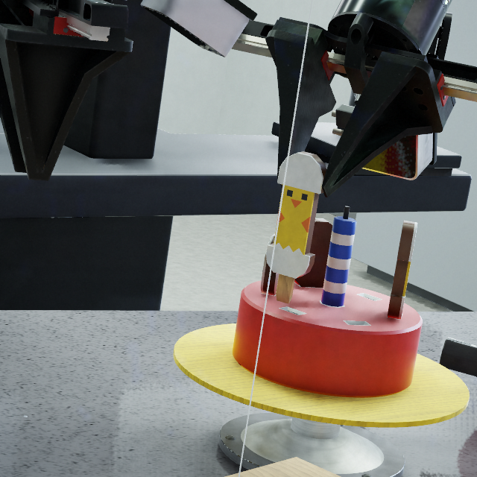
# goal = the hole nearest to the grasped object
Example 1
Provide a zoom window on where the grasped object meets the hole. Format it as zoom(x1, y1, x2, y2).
zoom(240, 230, 340, 330)
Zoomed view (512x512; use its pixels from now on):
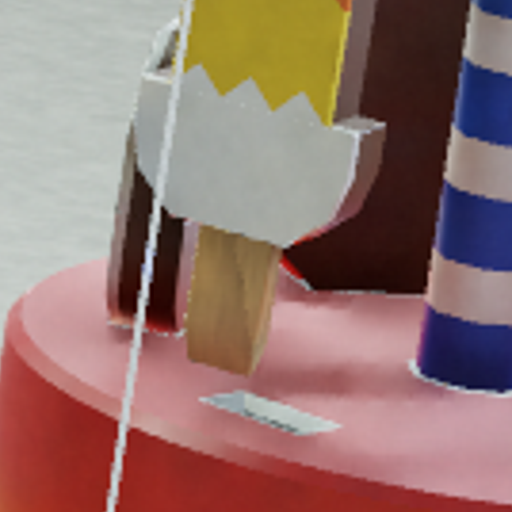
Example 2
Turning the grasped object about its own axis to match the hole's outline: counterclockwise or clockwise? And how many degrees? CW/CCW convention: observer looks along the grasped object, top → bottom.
12 degrees clockwise
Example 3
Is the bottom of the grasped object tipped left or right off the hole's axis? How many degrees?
0 degrees
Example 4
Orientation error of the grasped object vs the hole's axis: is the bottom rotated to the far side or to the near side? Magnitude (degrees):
1 degree to the far side
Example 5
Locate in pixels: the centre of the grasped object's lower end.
(219, 368)
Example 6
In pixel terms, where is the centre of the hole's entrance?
(270, 413)
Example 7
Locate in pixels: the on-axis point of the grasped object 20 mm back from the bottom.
(248, 189)
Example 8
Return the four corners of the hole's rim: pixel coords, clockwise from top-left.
(211, 400), (245, 394), (330, 425), (296, 431)
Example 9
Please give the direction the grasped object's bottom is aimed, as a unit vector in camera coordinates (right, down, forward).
[-0.15, 0.96, 0.23]
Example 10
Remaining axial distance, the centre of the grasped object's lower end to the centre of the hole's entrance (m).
0.0041 m
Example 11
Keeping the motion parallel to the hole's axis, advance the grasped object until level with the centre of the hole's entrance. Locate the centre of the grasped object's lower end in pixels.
(214, 404)
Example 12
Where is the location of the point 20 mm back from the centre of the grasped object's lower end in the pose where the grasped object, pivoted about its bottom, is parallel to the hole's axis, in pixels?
(247, 189)
